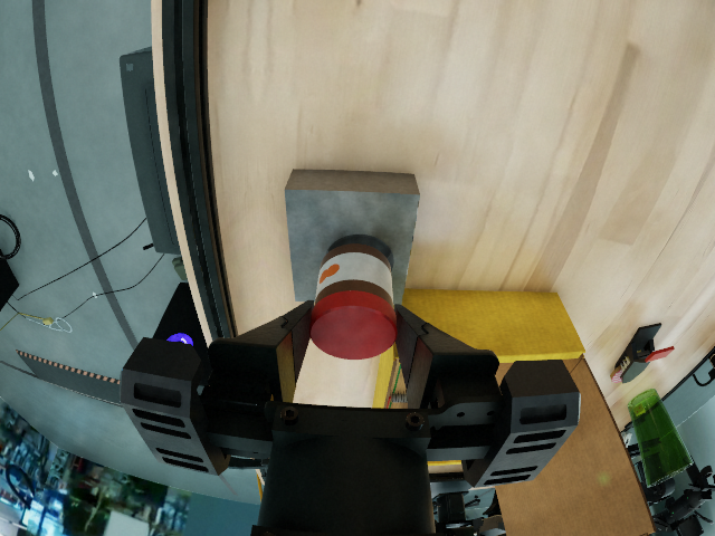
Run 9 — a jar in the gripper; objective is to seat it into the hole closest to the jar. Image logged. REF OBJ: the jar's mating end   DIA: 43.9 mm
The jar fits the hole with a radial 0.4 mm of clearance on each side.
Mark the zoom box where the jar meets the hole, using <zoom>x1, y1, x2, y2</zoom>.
<zoom>250, 210, 450, 410</zoom>
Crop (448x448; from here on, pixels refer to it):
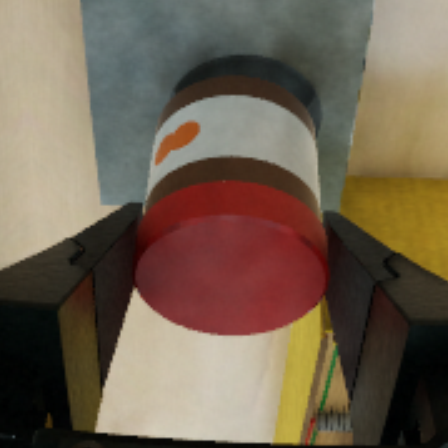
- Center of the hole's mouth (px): (244, 118)
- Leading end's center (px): (235, 133)
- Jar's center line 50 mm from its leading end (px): (230, 277)
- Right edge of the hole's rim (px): (321, 119)
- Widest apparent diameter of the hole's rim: 155 px
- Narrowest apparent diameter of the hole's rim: 120 px
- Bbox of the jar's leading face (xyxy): [158, 72, 312, 187]
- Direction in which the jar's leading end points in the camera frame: [0.02, -0.67, 0.75]
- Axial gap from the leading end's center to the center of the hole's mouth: 0.0094 m
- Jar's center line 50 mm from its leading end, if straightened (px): (231, 274)
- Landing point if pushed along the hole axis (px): (236, 112)

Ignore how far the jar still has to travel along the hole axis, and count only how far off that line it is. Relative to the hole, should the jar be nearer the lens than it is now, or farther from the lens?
Farther

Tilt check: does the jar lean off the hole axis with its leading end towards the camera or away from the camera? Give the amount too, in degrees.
Towards, 1°
